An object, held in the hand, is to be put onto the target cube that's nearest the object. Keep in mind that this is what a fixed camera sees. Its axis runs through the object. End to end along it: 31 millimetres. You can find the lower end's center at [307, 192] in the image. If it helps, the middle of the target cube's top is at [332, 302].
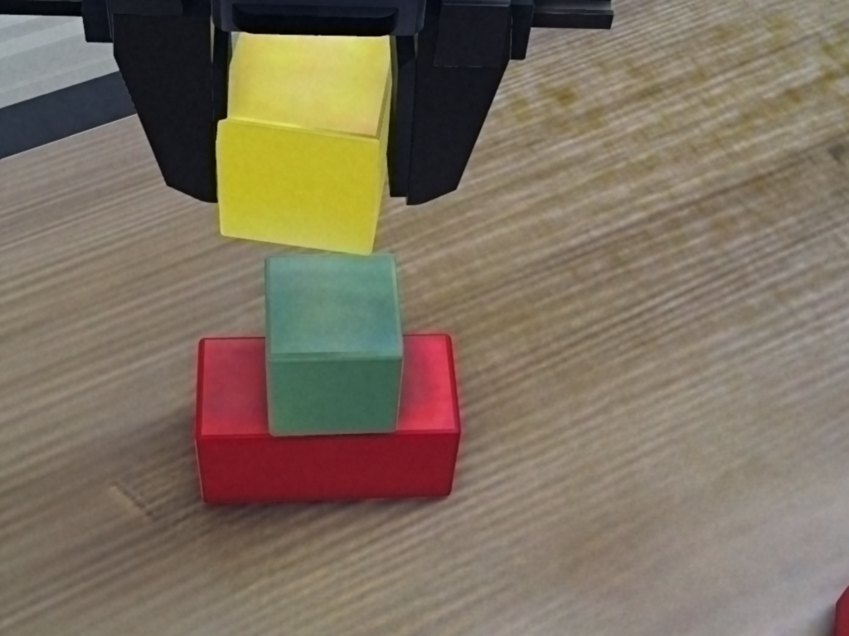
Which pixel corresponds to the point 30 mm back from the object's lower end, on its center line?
[310, 75]

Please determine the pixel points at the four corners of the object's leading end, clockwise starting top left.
[248, 131], [390, 151], [371, 258], [219, 236]

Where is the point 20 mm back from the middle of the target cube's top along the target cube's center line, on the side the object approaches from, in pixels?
[334, 241]

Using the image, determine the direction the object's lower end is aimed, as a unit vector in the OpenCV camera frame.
[-0.09, 0.61, 0.79]

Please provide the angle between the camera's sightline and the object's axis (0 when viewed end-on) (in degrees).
43°

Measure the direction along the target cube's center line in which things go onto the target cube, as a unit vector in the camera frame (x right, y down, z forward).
[-0.07, 0.61, 0.79]

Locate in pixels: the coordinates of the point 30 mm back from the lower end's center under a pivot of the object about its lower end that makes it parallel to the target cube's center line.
[307, 75]

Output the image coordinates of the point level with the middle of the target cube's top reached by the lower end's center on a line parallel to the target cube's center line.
[307, 299]

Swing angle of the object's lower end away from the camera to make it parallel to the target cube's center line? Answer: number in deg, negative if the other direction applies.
0

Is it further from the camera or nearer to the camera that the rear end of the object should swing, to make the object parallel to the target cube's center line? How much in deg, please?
0°

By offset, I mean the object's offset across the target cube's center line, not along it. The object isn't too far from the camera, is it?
Yes, it is.

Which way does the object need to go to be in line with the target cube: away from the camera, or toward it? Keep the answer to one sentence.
It needs to go toward the camera.

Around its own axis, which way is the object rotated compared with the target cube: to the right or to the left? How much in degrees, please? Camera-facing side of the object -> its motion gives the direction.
left, 11°

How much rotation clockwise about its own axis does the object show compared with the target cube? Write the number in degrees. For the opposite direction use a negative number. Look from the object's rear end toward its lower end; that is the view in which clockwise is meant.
11

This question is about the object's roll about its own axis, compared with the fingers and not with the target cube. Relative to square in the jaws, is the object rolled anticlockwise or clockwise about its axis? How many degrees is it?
clockwise, 10°

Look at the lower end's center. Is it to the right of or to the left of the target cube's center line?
left

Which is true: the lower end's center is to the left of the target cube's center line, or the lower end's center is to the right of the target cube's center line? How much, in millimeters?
left, 5.3 mm

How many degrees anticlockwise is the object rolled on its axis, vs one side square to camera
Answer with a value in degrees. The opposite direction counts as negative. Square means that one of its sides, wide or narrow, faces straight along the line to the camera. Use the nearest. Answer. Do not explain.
-8
